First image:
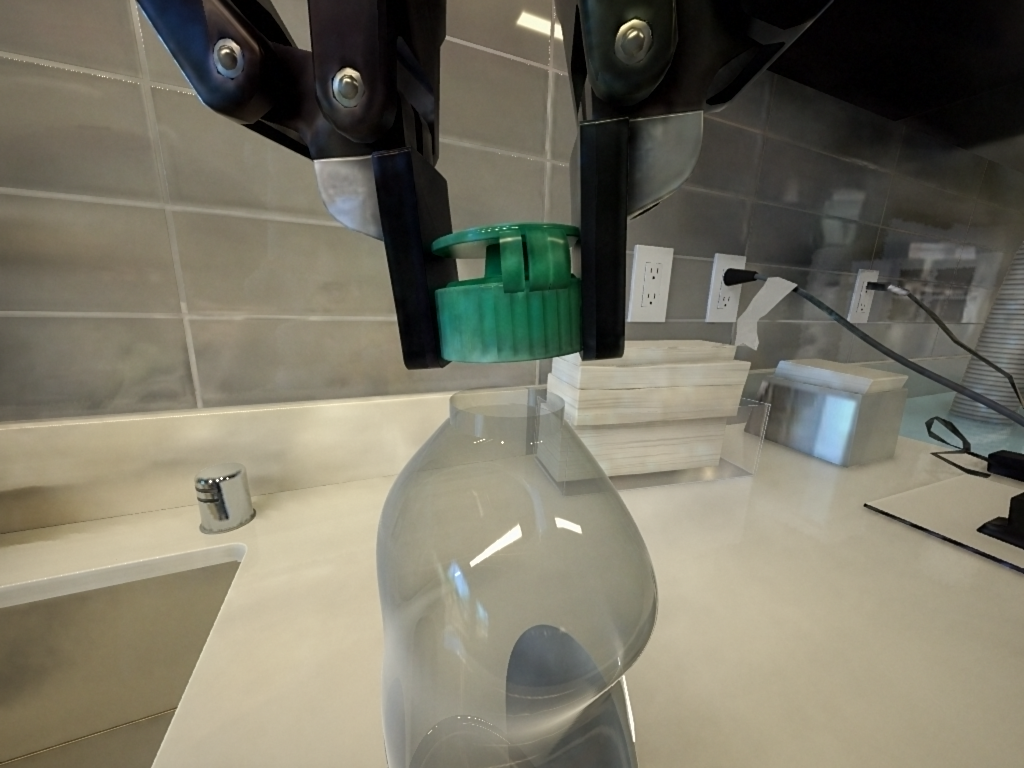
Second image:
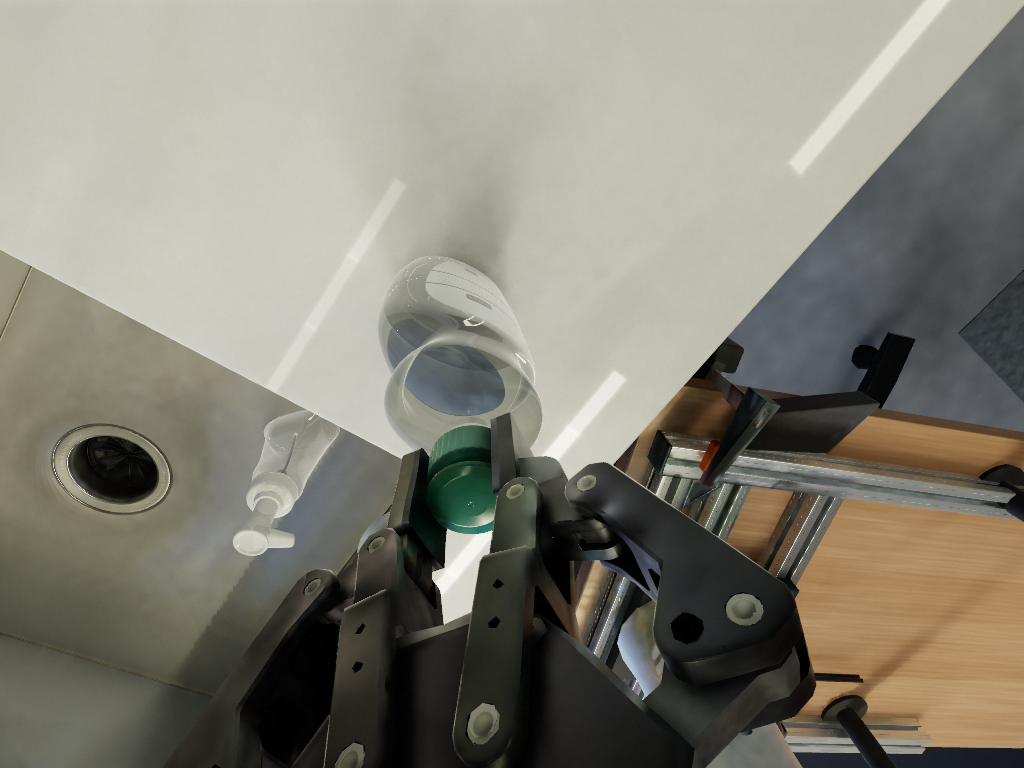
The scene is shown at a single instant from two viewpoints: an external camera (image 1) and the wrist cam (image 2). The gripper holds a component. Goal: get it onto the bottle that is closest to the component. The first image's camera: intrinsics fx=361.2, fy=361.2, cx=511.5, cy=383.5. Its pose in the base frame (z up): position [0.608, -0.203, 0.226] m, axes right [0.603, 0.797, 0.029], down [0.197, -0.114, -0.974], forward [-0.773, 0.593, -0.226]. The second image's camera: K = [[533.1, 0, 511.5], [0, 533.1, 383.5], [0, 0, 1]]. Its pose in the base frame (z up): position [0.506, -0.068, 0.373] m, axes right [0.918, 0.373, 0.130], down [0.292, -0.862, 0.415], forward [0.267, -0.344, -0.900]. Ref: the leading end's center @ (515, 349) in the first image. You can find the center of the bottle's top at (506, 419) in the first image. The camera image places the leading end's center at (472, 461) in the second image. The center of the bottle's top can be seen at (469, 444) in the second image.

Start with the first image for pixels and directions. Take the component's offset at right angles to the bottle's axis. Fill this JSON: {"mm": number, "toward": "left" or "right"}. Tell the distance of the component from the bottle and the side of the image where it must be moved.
{"mm": 1.4, "toward": "left"}

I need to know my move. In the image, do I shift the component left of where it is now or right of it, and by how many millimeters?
Left of it, 1.4 mm

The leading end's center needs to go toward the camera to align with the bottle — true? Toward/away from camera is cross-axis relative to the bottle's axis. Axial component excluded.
Yes

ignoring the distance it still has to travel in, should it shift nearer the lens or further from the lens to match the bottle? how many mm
nearer the lens, 1.5 mm

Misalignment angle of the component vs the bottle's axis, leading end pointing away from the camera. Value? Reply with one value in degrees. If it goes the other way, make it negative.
1

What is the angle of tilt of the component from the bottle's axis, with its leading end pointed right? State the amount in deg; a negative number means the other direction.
6

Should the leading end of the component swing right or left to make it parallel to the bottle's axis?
Left
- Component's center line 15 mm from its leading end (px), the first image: (510, 271)
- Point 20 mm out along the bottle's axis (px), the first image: (509, 320)
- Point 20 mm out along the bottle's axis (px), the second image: (472, 475)
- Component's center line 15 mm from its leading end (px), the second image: (472, 489)
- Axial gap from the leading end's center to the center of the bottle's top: 14.3 mm
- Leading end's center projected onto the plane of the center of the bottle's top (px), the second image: (470, 439)
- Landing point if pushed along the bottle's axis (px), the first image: (513, 416)

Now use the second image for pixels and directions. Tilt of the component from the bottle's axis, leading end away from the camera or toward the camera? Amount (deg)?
3° toward

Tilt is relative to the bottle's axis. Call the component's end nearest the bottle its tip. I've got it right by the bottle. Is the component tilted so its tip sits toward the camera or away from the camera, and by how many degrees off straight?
Tip toward the camera, 3°
